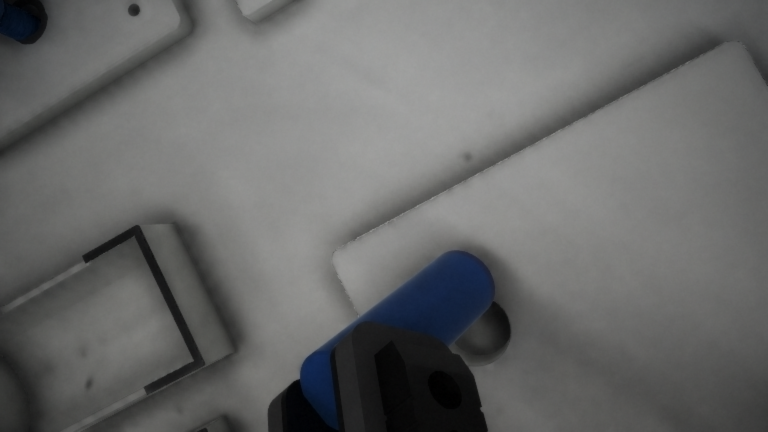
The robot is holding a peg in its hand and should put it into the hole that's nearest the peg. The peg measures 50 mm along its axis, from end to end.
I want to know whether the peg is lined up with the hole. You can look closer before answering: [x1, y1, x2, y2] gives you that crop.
[280, 80, 590, 390]
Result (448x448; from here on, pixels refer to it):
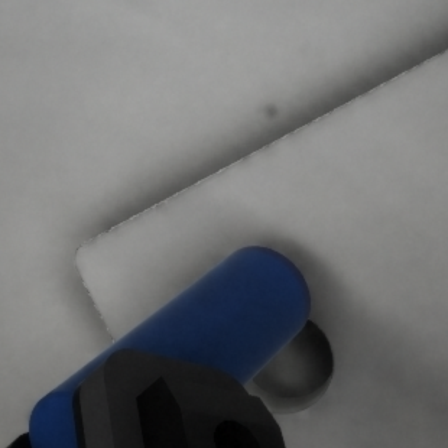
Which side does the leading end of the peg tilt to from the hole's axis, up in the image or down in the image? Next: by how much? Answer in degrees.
18 degrees up
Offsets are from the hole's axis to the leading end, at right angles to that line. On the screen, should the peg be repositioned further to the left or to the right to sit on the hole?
It should be repositioned further to the right.
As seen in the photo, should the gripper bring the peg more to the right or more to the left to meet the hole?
It should bring it more to the right.
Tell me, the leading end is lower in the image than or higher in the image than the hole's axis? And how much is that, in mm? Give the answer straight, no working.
11.8 mm higher
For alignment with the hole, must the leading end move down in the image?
yes
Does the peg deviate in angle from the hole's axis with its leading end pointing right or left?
right
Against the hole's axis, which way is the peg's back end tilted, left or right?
left
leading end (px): (264, 292)
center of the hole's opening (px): (280, 361)
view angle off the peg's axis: 35 degrees
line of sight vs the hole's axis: 10 degrees
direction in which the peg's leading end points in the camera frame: [0.52, -0.31, 0.80]
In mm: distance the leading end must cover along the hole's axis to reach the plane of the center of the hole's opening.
Hard to tell when looking along the axis: about 0 to 17 mm. A look from the side would settle it.
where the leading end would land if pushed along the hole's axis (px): (269, 288)
